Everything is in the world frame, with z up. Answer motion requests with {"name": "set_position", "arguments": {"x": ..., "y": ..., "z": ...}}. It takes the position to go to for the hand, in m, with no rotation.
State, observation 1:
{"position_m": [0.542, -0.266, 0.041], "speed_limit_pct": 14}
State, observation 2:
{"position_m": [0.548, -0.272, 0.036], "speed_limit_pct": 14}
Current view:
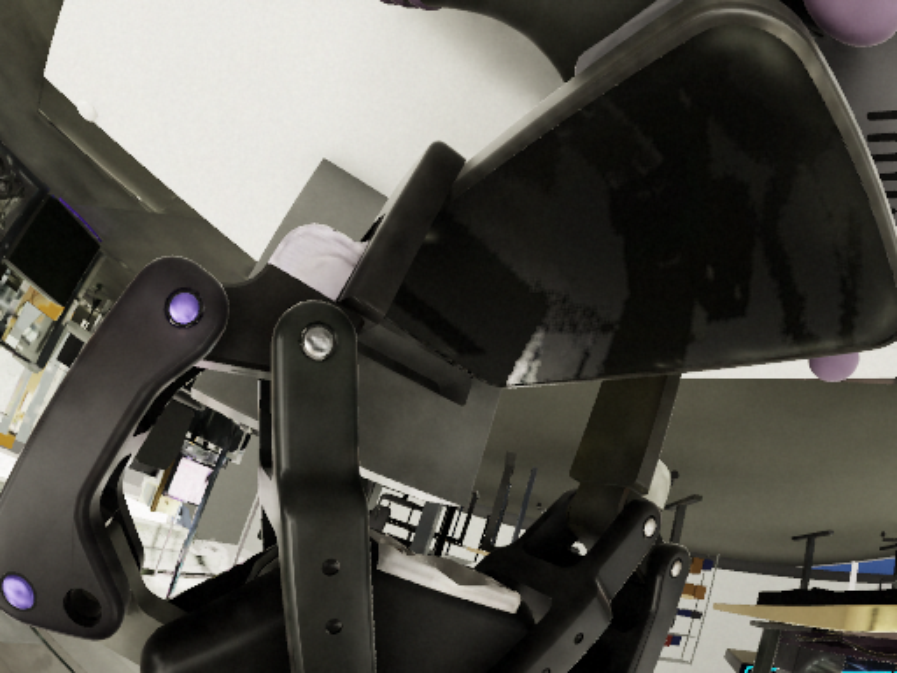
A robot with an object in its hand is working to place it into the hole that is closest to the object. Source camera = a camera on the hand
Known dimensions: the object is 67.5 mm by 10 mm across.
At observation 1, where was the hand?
[0.542, -0.266, 0.041]

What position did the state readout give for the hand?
[0.548, -0.272, 0.036]
